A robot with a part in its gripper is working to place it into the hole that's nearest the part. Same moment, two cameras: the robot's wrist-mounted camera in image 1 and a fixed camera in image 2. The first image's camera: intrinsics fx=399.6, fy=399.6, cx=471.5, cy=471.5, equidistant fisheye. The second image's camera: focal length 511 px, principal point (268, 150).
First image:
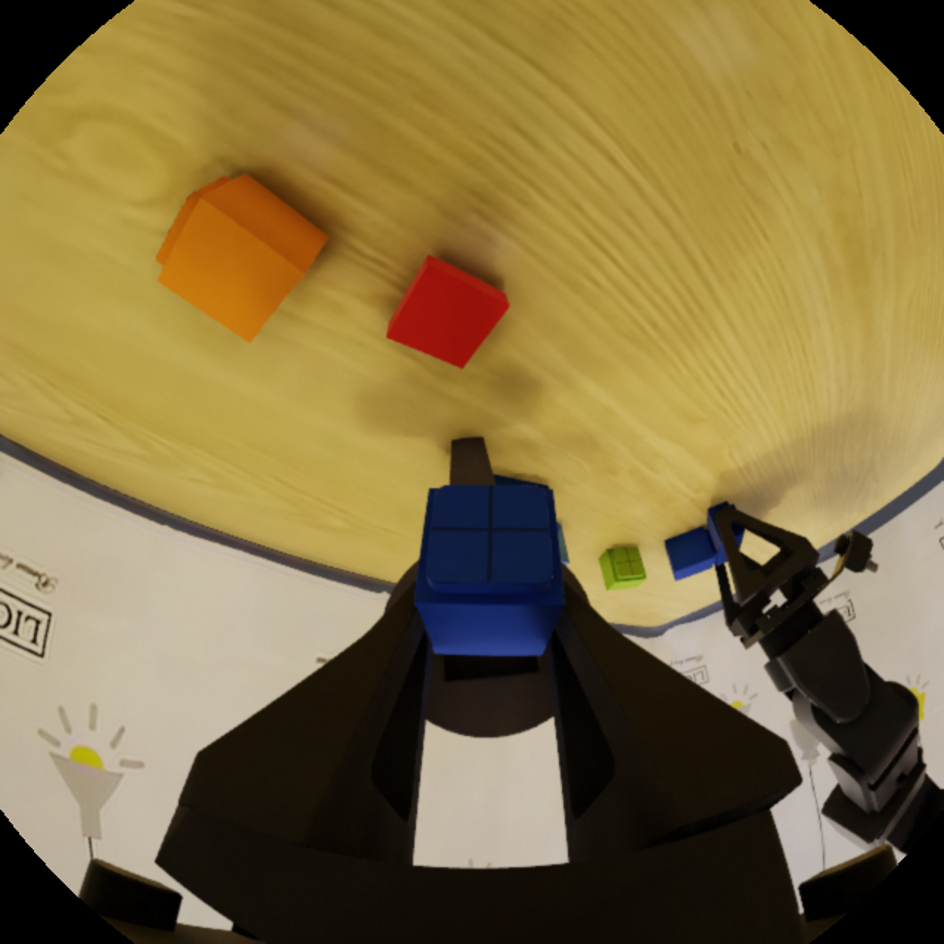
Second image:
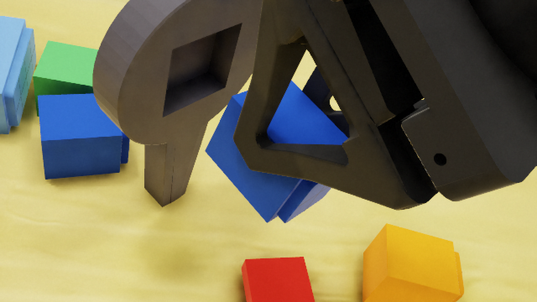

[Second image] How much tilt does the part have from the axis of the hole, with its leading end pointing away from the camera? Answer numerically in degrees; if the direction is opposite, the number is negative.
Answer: -3
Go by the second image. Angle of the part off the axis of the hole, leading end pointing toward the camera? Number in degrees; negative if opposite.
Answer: +3
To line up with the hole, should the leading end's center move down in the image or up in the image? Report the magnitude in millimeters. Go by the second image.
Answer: Up, 0.8 mm
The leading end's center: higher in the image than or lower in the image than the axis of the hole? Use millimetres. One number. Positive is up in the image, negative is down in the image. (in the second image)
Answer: -0.8
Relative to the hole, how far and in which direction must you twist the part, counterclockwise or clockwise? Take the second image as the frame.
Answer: Twist it 7° counterclockwise.
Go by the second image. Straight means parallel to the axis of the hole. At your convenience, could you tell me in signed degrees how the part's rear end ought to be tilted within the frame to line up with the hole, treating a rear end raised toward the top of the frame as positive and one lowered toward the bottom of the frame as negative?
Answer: +5°
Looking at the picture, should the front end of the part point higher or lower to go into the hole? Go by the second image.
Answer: lower
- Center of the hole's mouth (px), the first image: (487, 629)
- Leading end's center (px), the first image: (489, 607)
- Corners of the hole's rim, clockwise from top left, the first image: (436, 589), (529, 579), (543, 670), (441, 681)
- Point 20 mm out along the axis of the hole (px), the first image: (486, 614)
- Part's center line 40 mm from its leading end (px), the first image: (490, 537)
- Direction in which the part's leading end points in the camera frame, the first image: [0.03, 0.68, 0.74]
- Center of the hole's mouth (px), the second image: (201, 70)
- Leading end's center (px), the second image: (245, 113)
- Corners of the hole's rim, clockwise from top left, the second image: (172, 49), (242, 22), (225, 87), (162, 117)
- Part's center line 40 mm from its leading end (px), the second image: (313, 186)
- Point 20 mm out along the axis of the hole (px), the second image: (234, 99)
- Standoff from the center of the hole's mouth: 28.2 mm
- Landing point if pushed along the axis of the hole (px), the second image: (199, 71)
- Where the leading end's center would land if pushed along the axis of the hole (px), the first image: (490, 629)
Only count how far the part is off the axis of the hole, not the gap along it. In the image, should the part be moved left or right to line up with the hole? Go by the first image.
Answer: Left
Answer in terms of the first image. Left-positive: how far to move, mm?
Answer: 1.2 mm
